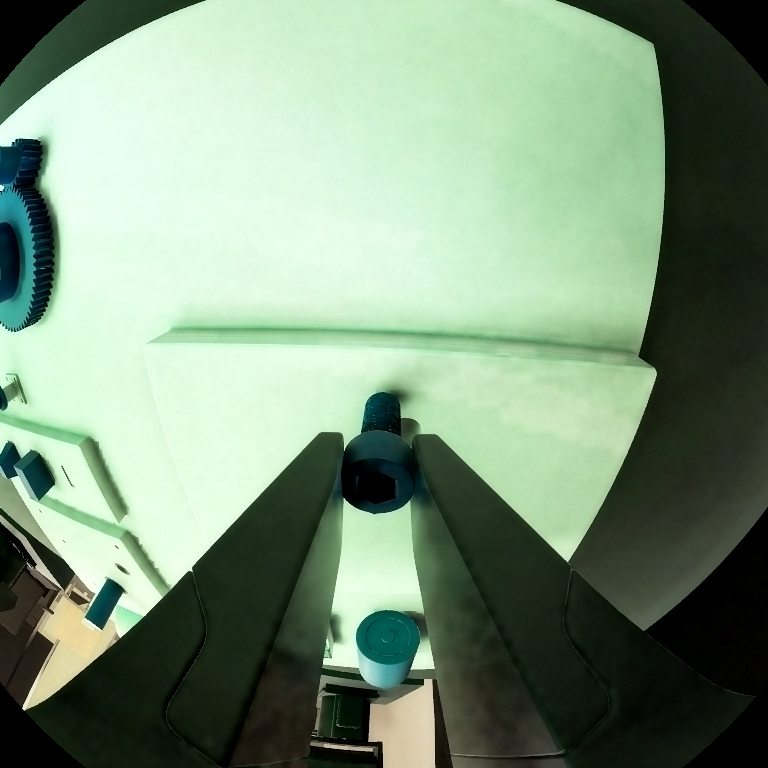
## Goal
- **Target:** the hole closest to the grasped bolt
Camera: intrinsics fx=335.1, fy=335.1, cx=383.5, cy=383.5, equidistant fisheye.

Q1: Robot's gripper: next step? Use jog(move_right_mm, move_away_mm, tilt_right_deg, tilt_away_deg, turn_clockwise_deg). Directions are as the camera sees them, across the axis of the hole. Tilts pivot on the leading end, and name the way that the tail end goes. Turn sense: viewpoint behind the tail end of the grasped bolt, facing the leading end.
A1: jog(5.5, 9.6, 1, 0, 0)

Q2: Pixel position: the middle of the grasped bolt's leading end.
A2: [382, 406]

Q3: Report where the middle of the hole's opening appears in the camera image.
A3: [405, 433]

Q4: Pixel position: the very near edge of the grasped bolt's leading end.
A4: [382, 390]

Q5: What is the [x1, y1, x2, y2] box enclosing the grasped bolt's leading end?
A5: [365, 390, 400, 421]

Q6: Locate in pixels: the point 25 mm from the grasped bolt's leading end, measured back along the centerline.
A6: [376, 476]

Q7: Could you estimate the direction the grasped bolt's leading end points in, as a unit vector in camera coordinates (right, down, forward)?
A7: [0.04, -0.43, 0.90]

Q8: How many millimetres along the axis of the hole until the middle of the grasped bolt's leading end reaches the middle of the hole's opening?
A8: 3.0 mm

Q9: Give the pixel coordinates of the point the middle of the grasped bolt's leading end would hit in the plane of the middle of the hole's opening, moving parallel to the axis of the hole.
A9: [383, 400]

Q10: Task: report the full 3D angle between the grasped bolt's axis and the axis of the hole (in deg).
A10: 1°
